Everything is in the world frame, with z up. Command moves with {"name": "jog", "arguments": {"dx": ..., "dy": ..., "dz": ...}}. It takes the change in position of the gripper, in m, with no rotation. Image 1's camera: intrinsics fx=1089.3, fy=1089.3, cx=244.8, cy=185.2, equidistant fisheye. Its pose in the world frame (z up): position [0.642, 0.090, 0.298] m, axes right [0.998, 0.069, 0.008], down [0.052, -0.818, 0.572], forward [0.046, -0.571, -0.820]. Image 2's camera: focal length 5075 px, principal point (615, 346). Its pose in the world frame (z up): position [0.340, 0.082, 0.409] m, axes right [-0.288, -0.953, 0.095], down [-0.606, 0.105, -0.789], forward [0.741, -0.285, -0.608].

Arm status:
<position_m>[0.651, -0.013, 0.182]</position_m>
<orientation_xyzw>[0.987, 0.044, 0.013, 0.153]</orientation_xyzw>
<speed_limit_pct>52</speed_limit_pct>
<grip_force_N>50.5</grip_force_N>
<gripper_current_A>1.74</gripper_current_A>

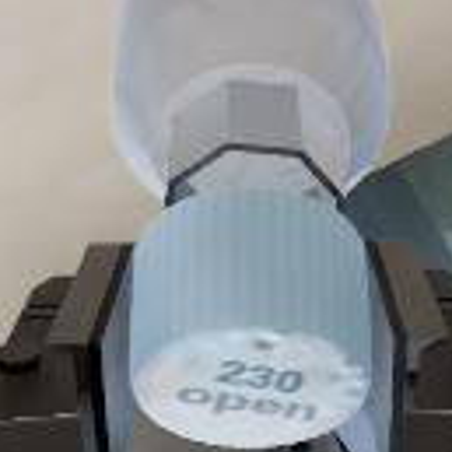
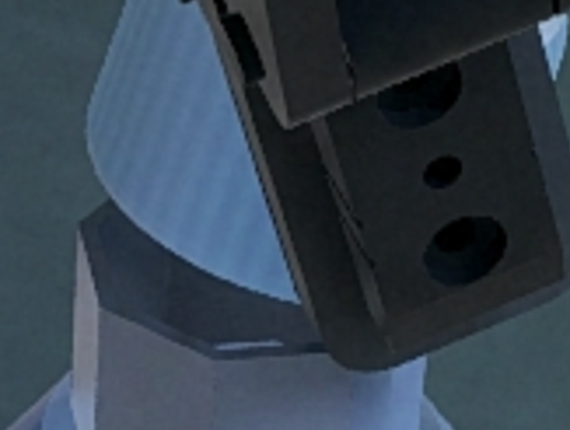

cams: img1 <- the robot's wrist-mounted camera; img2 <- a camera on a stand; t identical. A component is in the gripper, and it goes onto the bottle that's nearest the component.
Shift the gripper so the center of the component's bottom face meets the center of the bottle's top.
{"name": "jog", "arguments": {"dx": 0.000, "dy": 0.003, "dz": -0.007}}

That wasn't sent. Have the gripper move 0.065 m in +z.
{"name": "jog", "arguments": {"dx": 0.000, "dy": 0.000, "dz": 0.065}}
